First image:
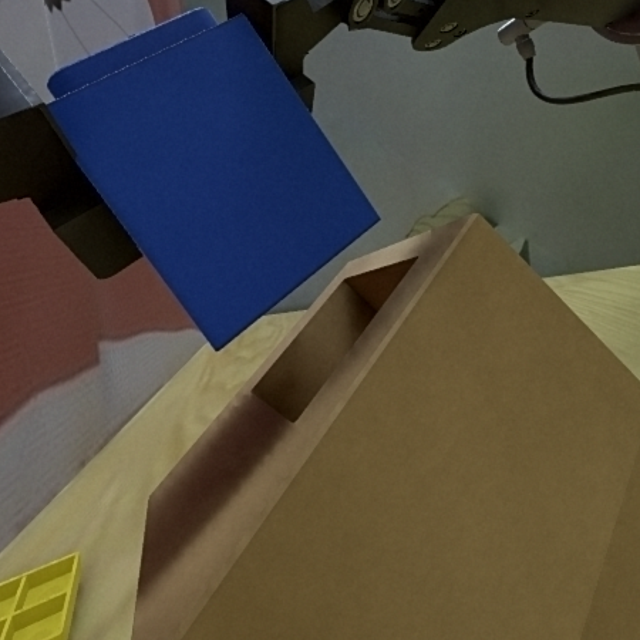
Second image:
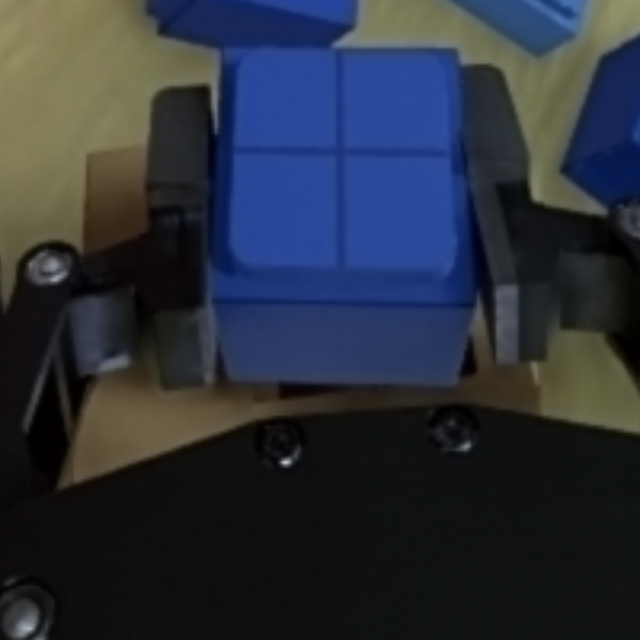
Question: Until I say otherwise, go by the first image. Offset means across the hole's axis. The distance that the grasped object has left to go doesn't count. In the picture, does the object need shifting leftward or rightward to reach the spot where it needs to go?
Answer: It needs shifting leftward.

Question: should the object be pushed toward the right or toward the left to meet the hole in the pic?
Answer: toward the left

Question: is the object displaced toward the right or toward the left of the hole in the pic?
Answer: toward the right

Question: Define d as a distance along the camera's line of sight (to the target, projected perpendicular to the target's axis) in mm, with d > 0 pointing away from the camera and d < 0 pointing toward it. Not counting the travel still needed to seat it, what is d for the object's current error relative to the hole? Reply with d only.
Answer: -4.2

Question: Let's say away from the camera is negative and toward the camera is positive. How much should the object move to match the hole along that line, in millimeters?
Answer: -4.2 mm

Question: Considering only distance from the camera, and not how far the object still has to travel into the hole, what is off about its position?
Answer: It is too close to the camera

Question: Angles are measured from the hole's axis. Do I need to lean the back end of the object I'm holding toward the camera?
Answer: No.

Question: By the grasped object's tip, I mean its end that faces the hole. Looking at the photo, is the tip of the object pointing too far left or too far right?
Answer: It's pointing too far left.

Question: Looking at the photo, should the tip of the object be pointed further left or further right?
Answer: It should be pointed further right.

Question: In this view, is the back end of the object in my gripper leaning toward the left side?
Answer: No
